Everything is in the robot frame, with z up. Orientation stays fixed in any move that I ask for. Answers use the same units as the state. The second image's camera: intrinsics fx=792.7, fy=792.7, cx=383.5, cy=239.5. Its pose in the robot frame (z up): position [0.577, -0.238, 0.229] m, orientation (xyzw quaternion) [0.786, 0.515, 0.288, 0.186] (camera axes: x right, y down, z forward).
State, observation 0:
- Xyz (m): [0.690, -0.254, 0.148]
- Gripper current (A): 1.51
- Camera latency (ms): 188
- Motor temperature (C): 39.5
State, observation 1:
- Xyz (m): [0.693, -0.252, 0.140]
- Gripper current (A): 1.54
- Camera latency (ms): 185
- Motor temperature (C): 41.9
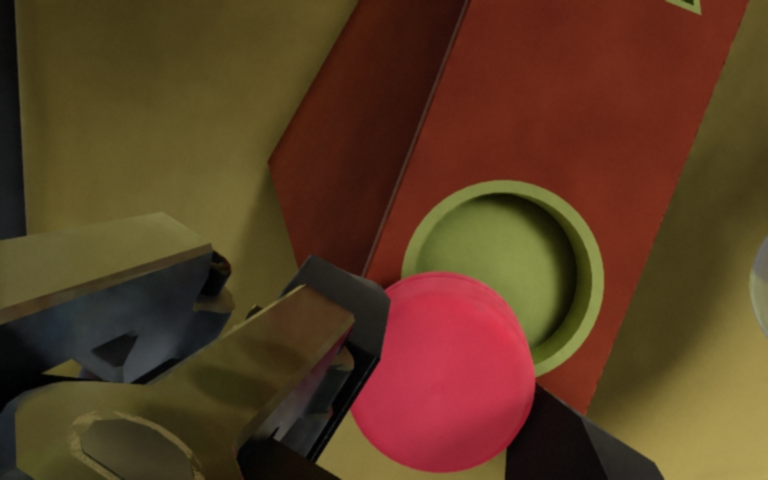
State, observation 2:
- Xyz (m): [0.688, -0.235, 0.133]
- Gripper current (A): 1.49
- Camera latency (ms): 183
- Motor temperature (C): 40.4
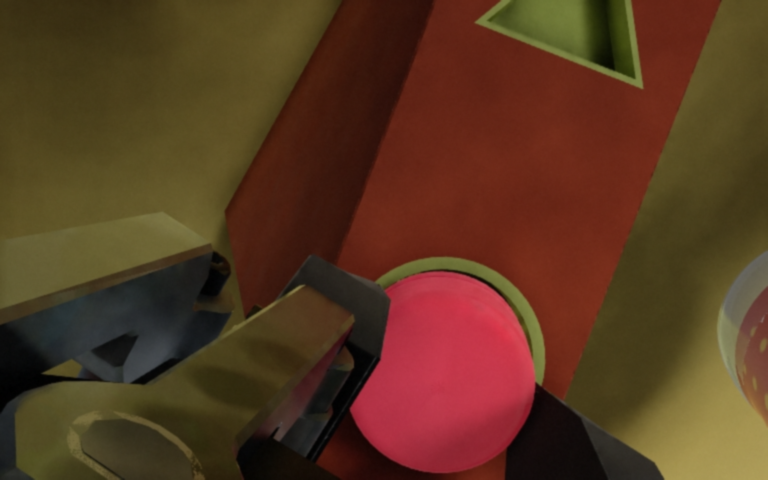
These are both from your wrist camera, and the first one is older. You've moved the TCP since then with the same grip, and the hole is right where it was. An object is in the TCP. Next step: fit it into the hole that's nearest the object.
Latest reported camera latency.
183 ms

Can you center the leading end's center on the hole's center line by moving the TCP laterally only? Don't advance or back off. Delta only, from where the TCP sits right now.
[0.002, 0.000, 0.001]
